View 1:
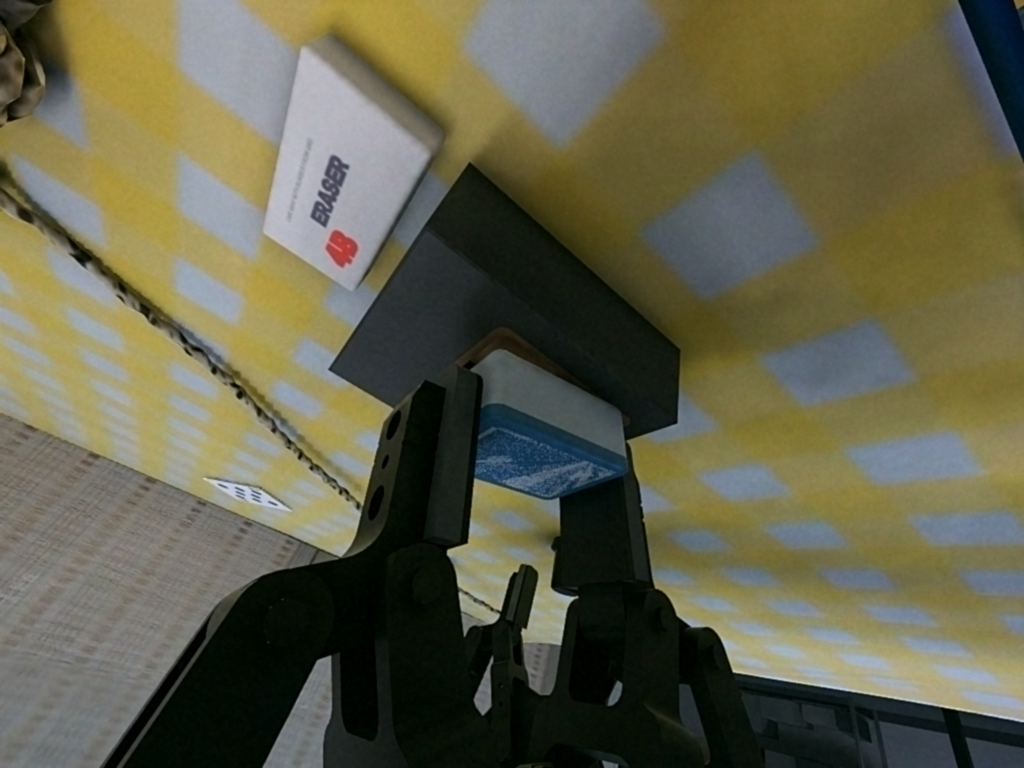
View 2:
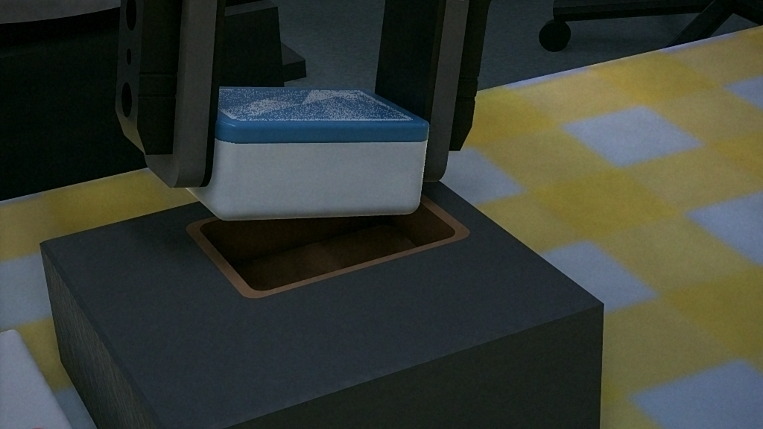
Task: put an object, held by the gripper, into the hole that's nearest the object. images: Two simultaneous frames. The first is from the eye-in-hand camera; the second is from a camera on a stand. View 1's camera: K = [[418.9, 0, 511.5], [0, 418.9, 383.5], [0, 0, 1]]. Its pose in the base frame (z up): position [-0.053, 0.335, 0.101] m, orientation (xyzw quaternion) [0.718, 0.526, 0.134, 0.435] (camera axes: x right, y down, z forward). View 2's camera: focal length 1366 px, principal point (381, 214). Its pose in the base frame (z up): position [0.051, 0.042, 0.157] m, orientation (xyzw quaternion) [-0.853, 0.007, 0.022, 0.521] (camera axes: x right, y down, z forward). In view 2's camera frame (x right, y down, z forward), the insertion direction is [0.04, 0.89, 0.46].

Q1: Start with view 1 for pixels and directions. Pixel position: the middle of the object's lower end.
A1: (527, 401)

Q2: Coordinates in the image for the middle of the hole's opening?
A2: (532, 399)

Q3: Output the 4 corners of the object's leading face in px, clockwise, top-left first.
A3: (431, 396), (498, 342), (622, 406), (547, 443)

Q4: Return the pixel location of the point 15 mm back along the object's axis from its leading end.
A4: (526, 453)

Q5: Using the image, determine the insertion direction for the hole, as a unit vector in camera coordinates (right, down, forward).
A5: [0.26, -0.77, 0.59]

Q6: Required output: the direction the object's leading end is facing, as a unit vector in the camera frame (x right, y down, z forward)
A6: [0.04, -0.83, 0.56]

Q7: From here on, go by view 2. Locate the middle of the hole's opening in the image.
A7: (326, 230)

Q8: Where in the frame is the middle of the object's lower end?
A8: (292, 197)

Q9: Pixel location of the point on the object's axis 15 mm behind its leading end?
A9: (299, 123)

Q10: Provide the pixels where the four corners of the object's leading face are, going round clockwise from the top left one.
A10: (167, 177), (356, 173), (420, 217), (217, 224)

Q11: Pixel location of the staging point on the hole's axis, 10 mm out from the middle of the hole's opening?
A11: (322, 184)

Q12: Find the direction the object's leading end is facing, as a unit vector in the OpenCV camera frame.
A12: [-0.11, 0.95, 0.29]

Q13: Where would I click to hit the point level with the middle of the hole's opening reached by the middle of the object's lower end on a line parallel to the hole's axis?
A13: (294, 224)

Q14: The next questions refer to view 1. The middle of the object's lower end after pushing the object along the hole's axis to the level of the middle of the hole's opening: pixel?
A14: (532, 384)

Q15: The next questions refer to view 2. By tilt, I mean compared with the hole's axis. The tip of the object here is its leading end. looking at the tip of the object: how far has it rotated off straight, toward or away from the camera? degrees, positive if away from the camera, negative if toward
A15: -10°

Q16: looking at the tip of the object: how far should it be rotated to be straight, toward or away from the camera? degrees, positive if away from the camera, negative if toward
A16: +10°

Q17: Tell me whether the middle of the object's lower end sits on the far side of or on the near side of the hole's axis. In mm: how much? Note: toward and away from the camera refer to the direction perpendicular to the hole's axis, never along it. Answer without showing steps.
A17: far side, 3.5 mm

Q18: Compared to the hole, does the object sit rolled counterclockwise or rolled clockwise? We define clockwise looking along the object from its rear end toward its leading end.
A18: clockwise

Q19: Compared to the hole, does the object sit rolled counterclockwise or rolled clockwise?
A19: clockwise

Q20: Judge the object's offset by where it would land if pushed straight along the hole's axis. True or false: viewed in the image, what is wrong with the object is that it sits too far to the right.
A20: False

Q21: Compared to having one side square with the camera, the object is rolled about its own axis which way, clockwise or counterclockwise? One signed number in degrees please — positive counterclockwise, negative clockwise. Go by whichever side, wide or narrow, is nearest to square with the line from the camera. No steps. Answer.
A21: 24

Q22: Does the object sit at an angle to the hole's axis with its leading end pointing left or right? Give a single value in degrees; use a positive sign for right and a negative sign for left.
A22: -10

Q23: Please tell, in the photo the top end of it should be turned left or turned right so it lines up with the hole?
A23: left

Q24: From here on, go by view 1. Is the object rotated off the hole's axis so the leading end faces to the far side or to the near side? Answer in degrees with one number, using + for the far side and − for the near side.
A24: -2

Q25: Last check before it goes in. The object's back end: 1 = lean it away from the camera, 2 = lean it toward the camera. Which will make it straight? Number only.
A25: 2
